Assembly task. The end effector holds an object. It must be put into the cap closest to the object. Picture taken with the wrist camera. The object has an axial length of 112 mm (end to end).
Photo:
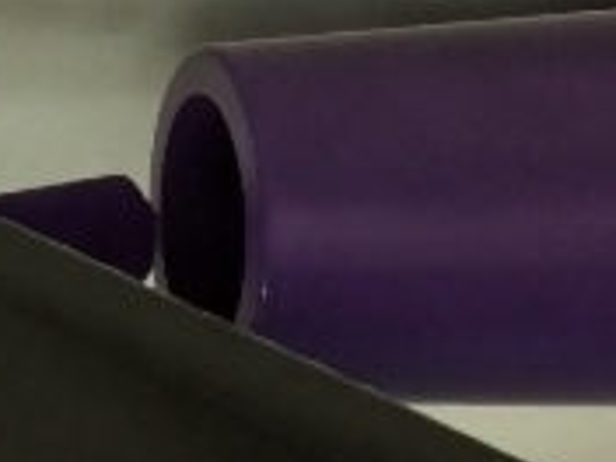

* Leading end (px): (164, 223)
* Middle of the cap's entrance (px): (200, 223)
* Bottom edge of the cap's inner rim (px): (205, 355)
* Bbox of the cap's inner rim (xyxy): [159, 93, 246, 354]
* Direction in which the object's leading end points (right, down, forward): [0.84, -0.14, 0.52]
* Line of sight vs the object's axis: 59 degrees

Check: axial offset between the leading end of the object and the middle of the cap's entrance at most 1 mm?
Yes
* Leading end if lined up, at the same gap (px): (186, 224)
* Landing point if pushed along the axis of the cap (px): (177, 222)

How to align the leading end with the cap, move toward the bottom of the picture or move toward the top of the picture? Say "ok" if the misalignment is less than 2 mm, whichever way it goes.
ok

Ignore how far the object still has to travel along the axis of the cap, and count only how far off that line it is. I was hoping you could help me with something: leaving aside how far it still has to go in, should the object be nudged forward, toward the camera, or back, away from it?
forward

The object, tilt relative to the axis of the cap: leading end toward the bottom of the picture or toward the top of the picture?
Up

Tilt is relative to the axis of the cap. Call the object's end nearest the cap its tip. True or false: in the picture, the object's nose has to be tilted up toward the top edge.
False

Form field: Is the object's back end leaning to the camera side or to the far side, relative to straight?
The back end leans 13° to the camera side.

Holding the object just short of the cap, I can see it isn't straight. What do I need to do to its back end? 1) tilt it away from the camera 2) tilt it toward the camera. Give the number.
1
